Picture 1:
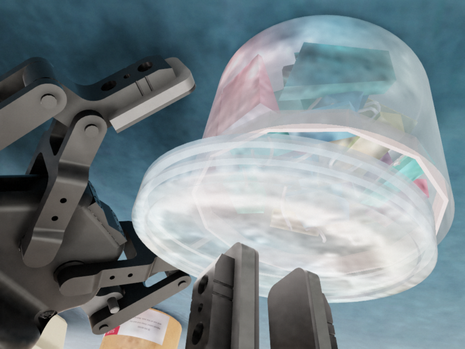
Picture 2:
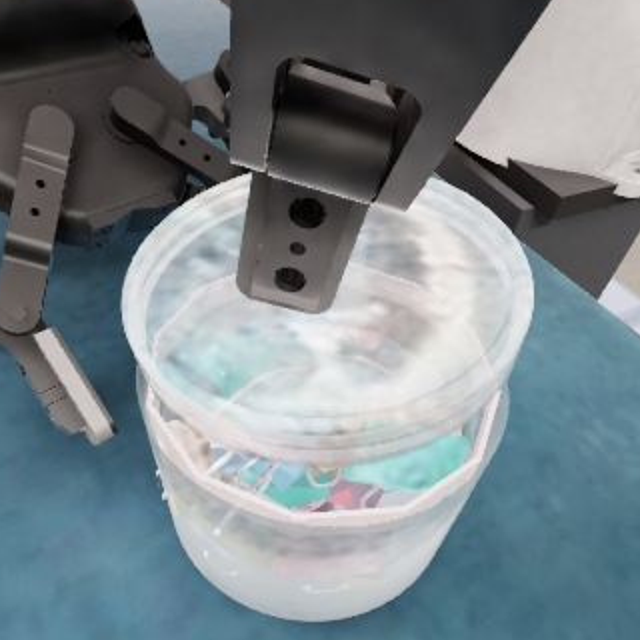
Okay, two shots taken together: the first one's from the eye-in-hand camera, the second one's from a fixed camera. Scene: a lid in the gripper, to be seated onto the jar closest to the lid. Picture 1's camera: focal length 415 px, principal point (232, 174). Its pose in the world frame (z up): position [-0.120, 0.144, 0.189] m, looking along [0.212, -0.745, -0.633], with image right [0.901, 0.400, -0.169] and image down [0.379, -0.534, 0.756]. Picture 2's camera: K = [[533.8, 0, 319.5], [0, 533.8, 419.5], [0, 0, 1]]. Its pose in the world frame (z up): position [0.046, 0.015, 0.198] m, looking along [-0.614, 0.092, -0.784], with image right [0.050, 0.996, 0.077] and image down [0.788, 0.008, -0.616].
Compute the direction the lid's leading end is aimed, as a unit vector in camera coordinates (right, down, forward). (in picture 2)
[0.04, 0.58, 0.81]

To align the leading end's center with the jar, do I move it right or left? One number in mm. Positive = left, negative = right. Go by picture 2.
-1.7

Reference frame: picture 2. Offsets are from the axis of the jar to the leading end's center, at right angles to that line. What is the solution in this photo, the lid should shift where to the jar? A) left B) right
B

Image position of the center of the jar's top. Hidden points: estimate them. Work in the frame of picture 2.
(325, 363)

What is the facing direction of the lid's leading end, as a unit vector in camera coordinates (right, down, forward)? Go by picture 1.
[0.18, -0.83, 0.53]

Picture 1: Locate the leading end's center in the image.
(279, 222)

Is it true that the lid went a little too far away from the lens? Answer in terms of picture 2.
Yes

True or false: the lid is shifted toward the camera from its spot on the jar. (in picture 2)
False

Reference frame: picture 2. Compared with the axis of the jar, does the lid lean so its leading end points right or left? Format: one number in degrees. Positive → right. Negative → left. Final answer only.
6

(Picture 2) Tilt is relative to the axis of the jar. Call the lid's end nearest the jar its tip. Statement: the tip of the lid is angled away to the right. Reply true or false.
true

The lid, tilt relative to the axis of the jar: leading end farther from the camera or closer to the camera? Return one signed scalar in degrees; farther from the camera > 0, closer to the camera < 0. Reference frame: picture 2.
3

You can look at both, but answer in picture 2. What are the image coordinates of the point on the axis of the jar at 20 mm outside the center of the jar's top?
(332, 305)

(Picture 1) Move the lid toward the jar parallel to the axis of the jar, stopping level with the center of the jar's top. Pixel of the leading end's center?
(281, 203)

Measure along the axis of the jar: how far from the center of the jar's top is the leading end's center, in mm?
8.9 mm

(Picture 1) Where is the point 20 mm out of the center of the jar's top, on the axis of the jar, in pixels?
(309, 262)

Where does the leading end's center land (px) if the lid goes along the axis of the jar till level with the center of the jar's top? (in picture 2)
(323, 329)

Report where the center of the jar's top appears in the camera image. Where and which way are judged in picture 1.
(311, 216)

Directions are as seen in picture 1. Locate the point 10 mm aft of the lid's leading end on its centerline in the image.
(275, 248)

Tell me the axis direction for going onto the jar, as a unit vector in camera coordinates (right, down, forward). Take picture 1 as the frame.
[0.17, -0.76, 0.63]

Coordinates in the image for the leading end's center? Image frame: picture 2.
(326, 305)

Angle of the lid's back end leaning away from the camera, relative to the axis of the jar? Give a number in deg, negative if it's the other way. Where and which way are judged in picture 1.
7

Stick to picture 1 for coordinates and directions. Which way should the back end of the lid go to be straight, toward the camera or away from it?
Toward the camera, by 7°.
